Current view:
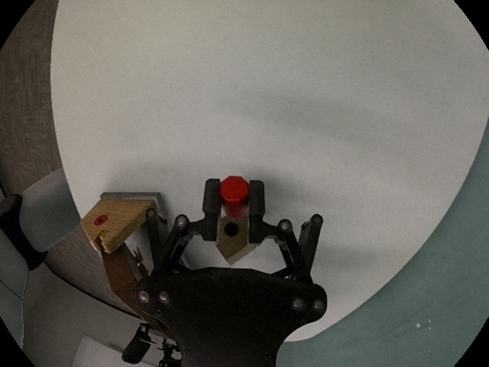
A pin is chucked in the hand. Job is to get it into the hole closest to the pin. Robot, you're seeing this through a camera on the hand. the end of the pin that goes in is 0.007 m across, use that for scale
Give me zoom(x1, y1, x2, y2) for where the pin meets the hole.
zoom(180, 170, 280, 270)
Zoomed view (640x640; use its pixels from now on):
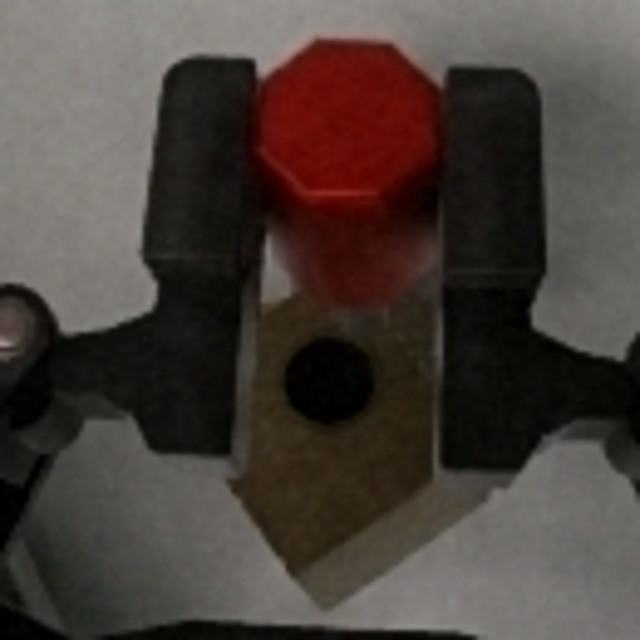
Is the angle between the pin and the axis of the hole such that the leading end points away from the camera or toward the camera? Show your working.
Leading end at (359, 312)
50 mm back along its center line: (349, 140)
If it were straight, that would be at (294, 87)
The difference has a component of 64.6 px toward the camera
At about 9.76 px/mm, that's 64.6 / 9.76 = 6.6 mm
Its back end leans asin(6.6 / 50) = 8° that way, so its leading end points away from the camera
Answer: Away
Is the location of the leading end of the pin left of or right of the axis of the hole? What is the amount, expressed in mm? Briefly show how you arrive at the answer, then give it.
Leading end at (359, 312), hole at (329, 379)
Gap along the axis ≈ 12.0 mm
Pushed straight in, it lands at (369, 348)
Its miss has a component of 48.7 px right
Scale that way ≈ 7.71 px/mm
Offset = 48.7 / 7.71 = 6.3 mm
Answer: Right, 6.3 mm
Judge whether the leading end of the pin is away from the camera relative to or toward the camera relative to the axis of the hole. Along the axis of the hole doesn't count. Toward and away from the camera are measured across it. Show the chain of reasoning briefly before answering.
Leading end at (359, 312), hole at (329, 379)
Gap along the axis ≈ 12.0 mm
Pushed straight in, it lands at (369, 348)
Its miss has a component of 16.7 px away from the camera
Scale that way ≈ 7.09 px/mm
Offset = 16.7 / 7.09 = 2.4 mm
Answer: Away
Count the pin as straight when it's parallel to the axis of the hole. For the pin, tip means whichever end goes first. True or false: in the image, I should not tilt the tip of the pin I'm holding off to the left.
True
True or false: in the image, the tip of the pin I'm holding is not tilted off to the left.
False
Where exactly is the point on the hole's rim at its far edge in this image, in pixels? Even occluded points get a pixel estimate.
(315, 339)
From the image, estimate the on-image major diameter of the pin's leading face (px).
56 px
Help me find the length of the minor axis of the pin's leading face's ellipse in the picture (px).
53 px
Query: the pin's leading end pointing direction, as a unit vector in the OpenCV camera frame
[-0.02, 0.46, 0.89]
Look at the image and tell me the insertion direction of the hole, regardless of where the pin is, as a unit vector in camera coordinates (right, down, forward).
[0.07, 0.55, 0.83]
